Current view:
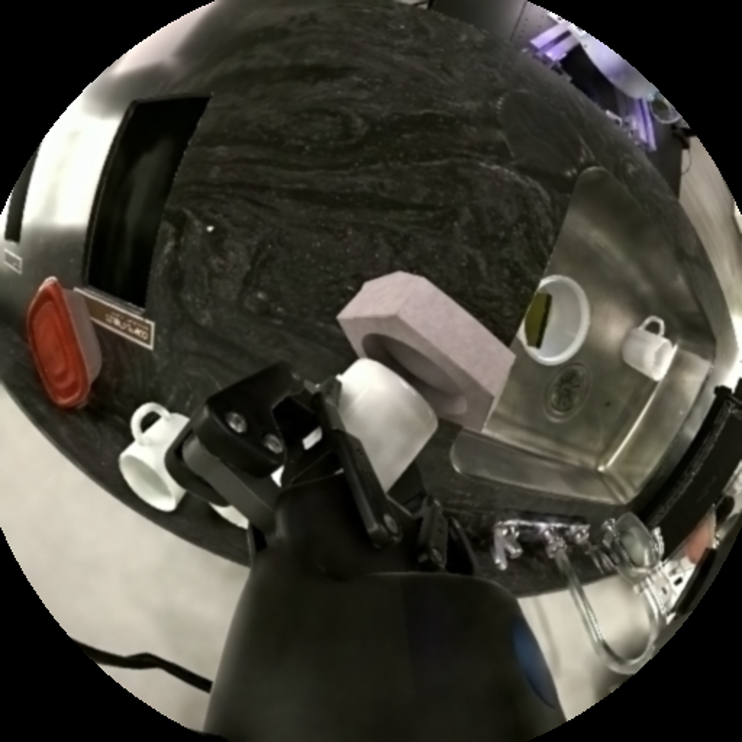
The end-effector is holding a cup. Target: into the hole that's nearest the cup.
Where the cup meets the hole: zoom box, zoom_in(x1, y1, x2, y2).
zoom_in(300, 280, 520, 500)
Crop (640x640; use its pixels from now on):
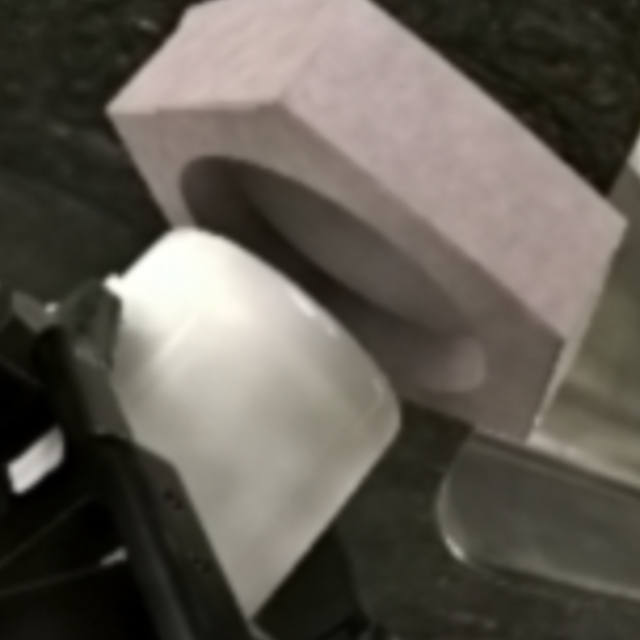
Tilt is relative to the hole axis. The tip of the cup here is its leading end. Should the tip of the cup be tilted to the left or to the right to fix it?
The tip should be tilted to the left.
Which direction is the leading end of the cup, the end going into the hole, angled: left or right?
right
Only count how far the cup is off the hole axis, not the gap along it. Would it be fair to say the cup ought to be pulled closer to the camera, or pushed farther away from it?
pulled
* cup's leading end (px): (283, 331)
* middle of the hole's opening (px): (325, 283)
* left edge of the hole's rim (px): (178, 179)
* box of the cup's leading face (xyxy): [173, 224, 404, 427]
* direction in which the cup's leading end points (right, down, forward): [0.66, -0.71, 0.26]
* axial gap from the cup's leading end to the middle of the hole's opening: 6 mm
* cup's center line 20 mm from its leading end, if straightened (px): (229, 404)
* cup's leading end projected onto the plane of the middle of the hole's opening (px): (297, 311)
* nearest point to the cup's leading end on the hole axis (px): (308, 306)
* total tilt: 5 degrees
